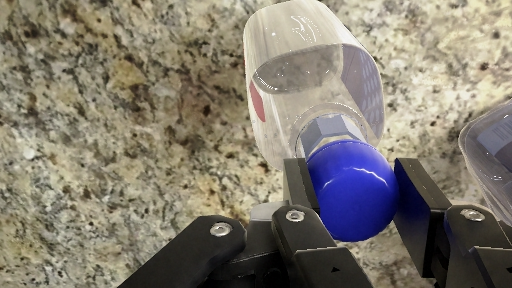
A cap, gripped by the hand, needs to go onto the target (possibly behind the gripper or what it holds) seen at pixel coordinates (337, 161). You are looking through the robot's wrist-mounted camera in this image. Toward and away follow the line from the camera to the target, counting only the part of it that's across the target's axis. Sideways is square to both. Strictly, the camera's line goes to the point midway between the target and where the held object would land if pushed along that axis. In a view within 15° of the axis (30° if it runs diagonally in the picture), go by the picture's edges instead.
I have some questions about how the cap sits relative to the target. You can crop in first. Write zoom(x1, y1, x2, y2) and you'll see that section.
zoom(250, 100, 410, 260)
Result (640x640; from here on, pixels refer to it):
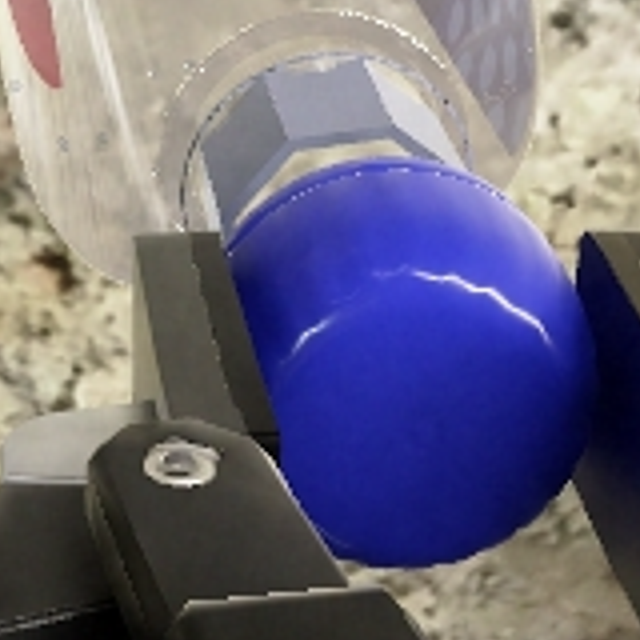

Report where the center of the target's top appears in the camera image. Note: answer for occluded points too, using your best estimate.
[349, 246]

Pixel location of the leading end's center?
[373, 312]

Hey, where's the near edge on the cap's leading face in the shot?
[314, 162]

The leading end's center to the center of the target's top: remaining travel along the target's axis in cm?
2.18 cm

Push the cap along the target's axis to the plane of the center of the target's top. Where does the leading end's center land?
[330, 203]

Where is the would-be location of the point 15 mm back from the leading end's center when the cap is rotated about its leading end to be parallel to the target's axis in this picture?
[408, 404]

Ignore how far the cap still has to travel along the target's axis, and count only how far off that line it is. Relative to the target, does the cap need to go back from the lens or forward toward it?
Back from the lens, 5.2 mm.

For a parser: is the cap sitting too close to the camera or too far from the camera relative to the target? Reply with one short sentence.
It is too close to the camera.

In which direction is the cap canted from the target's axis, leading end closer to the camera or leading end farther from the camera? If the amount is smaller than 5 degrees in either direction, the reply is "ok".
ok

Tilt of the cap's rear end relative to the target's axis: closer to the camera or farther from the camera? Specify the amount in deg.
2 degrees closer
